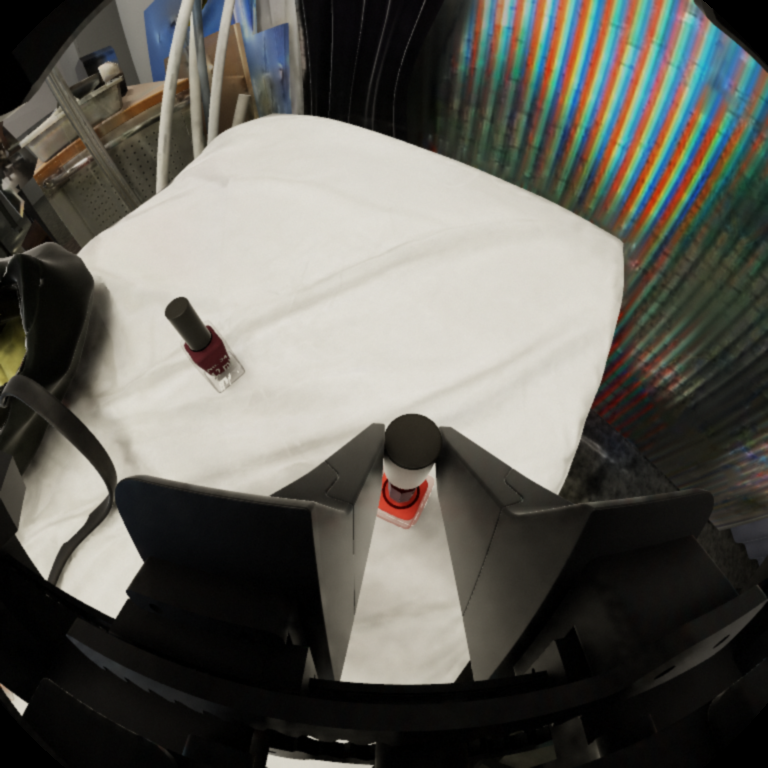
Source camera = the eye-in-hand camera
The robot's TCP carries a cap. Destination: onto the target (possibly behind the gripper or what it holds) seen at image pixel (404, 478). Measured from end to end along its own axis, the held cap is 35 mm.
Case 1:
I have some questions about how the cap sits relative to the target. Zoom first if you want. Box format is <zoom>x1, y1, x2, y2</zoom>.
<zoom>380, 430, 480, 530</zoom>
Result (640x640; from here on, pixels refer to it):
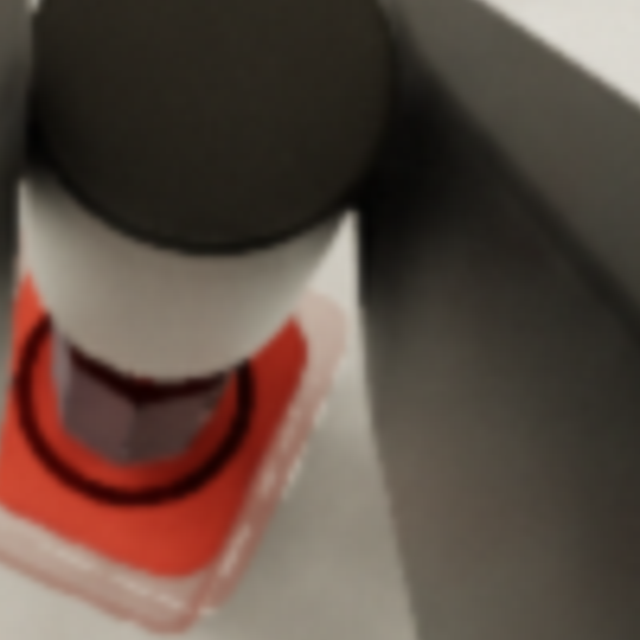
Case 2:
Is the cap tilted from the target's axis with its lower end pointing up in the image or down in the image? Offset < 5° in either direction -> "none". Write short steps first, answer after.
Lower end at [170, 240]
30 mm back along its center line: [205, 96]
If it were straight, that would be at [208, 91]
The difference has a component of 5.2 px down in the image
At about 20.72 px/mm, that's 5.2 / 20.72 = 0.3 mm
Its top leans asin(0.3 / 30) = 1° that way, so its lower end points up in the image
=> none
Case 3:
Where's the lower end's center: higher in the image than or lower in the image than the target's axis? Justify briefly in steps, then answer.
Lower end at [170, 240], target at [156, 307]
Gap along the axis ≈ 8.8 mm
Pushed straight on, it lands at [161, 272]
Its miss has a component of 35.8 px up in the image
Scale that way ≈ 15.51 px/mm
Offset = 35.8 / 15.51 = 2.3 mm
=> Higher
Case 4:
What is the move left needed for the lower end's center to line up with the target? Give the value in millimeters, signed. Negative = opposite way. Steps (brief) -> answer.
Lower end at [170, 240], target at [156, 307]
Gap along the axis ≈ 8.8 mm
Pushed straight on, it lands at [161, 272]
Its miss has a component of 6.1 px right
Scale that way ≈ 16.0 px/mm
Offset = 6.1 / 16.0 = 0.4 mm
=> +0.4
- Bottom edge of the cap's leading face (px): [172, 380]
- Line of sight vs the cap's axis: 13°
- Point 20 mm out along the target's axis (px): [176, 234]
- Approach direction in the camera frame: [0.00, 0.46, 0.89]
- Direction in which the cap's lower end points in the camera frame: [0.01, 0.45, 0.89]
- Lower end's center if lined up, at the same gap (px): [164, 278]
